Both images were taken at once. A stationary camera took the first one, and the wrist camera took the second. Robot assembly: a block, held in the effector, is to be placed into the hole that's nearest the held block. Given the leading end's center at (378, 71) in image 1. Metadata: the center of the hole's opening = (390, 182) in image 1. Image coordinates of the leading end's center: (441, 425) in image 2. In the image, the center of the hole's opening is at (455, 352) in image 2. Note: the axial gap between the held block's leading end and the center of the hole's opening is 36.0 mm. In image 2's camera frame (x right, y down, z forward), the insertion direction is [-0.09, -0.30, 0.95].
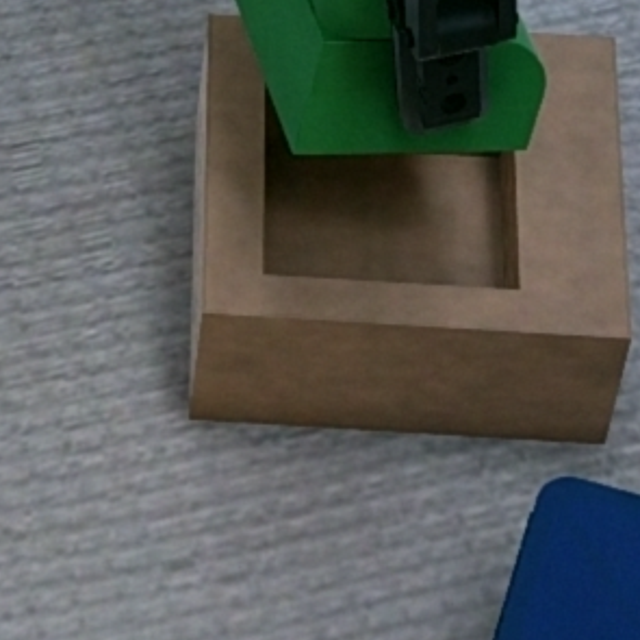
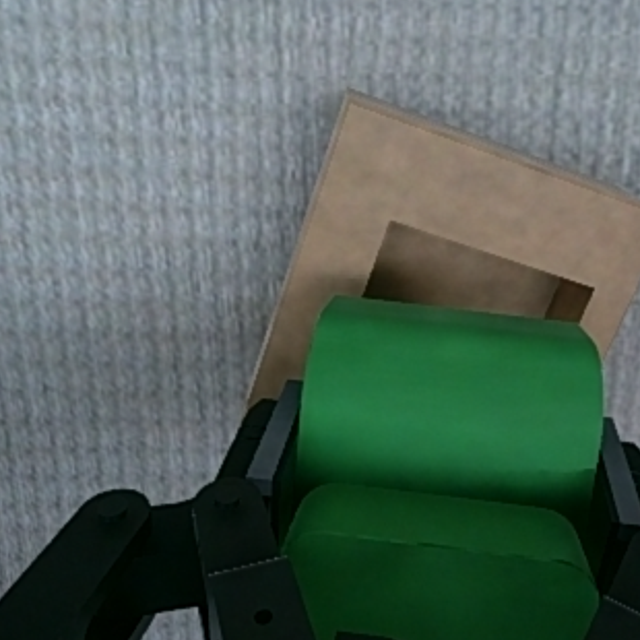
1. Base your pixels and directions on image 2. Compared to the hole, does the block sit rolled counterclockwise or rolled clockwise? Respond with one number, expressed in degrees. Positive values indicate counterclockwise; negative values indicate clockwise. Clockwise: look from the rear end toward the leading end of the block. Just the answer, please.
+13

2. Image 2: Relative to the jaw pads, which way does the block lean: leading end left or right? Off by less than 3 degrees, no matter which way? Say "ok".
ok

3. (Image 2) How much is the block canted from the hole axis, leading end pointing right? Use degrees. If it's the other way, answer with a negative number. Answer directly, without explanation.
+4

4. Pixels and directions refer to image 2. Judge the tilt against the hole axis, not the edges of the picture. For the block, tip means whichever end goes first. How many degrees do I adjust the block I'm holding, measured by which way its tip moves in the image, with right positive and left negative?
-4°

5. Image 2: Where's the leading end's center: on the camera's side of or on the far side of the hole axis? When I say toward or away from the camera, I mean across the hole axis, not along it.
far side

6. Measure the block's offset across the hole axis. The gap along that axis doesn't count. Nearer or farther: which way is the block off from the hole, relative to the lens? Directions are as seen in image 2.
Farther

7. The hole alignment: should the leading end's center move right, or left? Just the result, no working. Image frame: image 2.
right

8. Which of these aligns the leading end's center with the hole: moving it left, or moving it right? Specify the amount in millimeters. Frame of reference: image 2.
right, 9.7 mm

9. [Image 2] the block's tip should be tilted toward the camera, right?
yes

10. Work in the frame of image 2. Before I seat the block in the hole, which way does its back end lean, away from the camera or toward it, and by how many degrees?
Toward the camera, by 11 degrees.
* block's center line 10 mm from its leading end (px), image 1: (386, 41)
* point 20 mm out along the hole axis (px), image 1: (398, 133)
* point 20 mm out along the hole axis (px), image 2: (465, 382)
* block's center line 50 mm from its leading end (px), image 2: (442, 518)
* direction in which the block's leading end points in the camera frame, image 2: [0.04, -0.14, 0.99]
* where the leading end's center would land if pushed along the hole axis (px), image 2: (426, 366)
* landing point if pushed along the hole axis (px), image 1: (363, 160)

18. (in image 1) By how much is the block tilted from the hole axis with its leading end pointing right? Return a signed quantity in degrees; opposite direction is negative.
-5
